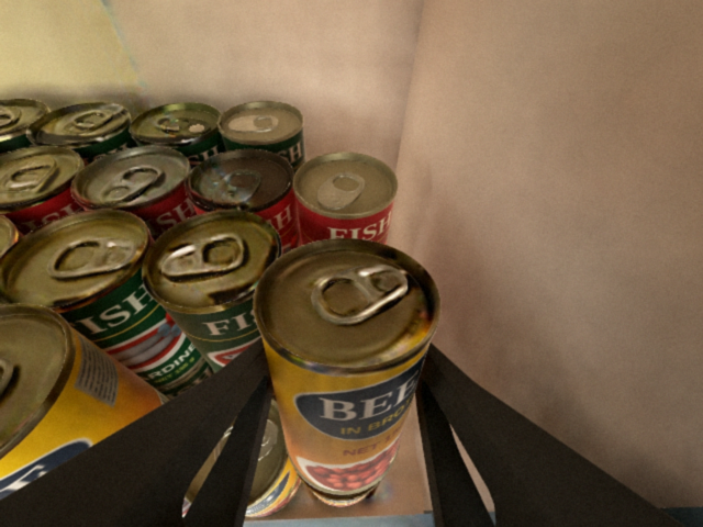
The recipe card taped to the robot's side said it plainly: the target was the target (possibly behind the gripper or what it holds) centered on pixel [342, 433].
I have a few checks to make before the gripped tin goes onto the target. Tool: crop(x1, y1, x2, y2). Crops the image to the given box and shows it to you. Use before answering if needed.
crop(200, 197, 530, 527)
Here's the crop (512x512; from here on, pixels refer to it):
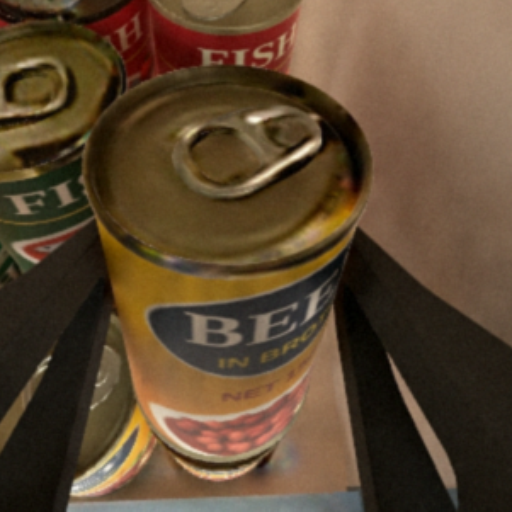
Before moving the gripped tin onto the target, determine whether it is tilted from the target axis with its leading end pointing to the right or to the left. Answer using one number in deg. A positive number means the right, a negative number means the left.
-0.2
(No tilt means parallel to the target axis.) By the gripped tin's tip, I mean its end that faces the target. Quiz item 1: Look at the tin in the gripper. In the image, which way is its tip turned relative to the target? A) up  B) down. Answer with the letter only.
B
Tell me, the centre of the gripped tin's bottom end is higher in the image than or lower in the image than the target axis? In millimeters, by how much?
0.1 mm higher
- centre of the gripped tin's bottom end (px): (221, 356)
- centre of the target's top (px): (220, 367)
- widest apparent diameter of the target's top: 188 px
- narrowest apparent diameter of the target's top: 165 px
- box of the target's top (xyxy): [137, 283, 302, 471]
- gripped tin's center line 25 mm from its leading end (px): (223, 312)
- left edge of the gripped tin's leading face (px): (132, 355)
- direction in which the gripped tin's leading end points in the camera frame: [-0.03, 0.78, 0.62]
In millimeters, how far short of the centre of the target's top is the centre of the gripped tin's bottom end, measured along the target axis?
Hard to tell when looking along the axis: about 6 to 25 mm. A side view would help.
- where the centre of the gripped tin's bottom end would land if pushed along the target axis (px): (221, 367)
